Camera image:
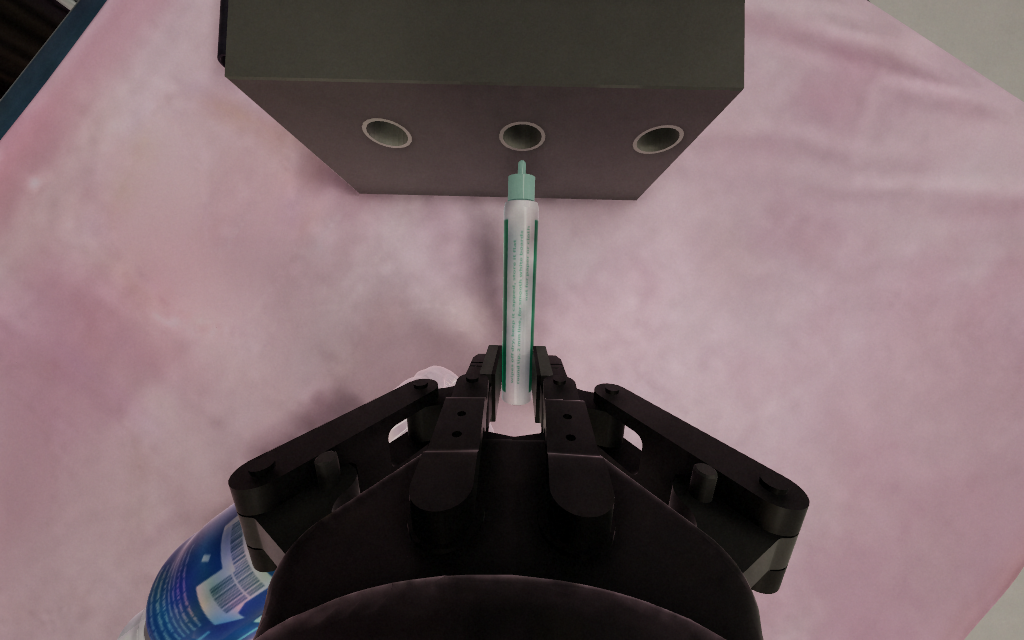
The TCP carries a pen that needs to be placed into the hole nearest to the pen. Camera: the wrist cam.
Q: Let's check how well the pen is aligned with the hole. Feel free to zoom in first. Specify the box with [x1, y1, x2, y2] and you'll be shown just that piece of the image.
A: [450, 90, 640, 280]
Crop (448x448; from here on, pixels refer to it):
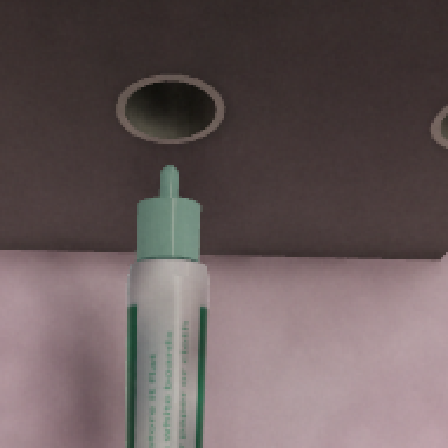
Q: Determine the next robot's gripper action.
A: Tilt the pen's tail end 13° towards the camera, pivoting on its leading end. Shift the pen 6 mm towards the camera. Then guide it straight in.
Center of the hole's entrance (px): [170, 111]
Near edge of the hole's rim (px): [171, 80]
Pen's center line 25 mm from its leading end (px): [166, 300]
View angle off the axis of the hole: 57°
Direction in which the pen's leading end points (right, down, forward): [0.02, -0.98, -0.19]
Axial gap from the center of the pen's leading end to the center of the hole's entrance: 7 mm
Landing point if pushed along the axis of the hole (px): [170, 130]
